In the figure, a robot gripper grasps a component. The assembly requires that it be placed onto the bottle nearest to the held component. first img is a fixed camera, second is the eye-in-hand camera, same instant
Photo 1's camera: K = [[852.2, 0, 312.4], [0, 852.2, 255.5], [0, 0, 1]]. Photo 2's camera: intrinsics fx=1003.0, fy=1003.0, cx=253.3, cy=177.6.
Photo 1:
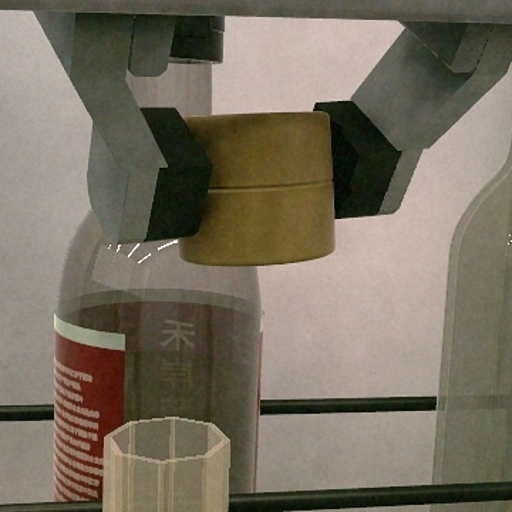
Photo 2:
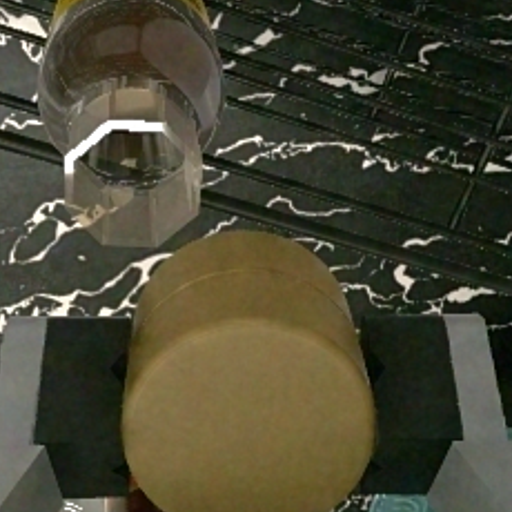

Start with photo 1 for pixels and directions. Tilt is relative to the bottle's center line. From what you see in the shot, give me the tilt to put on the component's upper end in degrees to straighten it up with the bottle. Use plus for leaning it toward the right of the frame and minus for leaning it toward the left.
5°

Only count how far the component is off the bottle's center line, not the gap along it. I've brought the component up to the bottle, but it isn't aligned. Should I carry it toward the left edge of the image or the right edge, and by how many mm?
The left edge, 16 mm
